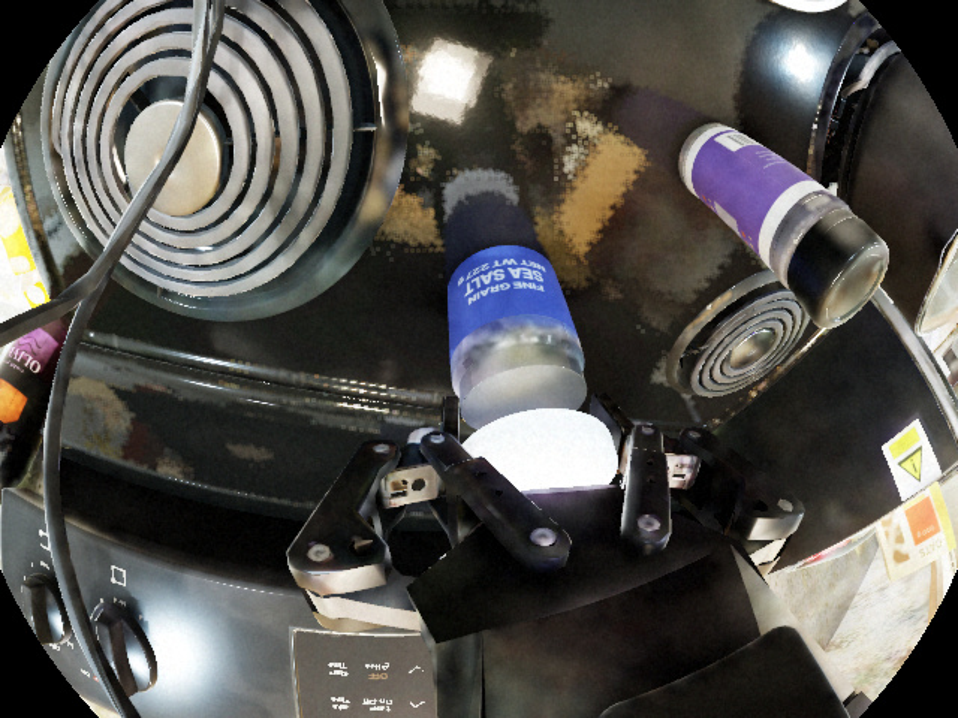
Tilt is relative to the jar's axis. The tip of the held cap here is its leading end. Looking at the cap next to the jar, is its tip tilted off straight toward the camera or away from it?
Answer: Its tip is tilted off away from the camera.
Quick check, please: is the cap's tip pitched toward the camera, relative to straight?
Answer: No
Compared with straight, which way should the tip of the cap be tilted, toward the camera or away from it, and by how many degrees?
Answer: Toward the camera, 11°
